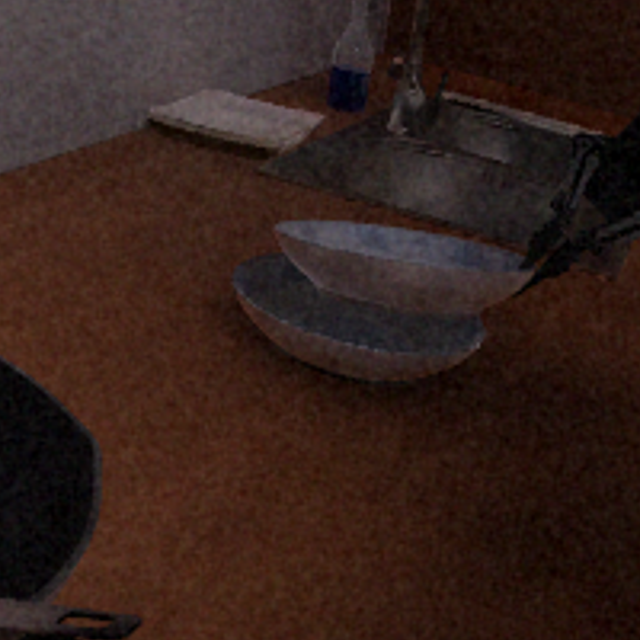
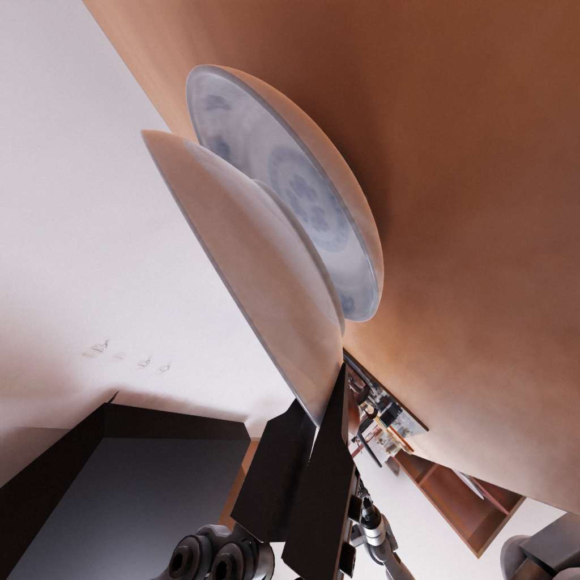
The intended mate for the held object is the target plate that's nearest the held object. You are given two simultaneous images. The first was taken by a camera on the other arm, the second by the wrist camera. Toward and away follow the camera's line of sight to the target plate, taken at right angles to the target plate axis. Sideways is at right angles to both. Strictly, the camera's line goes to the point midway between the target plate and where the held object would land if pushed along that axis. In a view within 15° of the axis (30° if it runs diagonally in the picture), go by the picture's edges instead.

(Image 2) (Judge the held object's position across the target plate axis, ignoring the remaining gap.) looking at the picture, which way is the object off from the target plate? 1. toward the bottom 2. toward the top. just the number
1
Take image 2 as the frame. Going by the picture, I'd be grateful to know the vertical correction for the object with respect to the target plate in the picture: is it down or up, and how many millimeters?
Up, 28.5 mm
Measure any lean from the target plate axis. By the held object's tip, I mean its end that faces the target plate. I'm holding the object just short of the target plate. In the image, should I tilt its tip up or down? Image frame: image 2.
Up
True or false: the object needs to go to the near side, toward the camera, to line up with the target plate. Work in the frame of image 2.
False
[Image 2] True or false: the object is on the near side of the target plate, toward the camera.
True
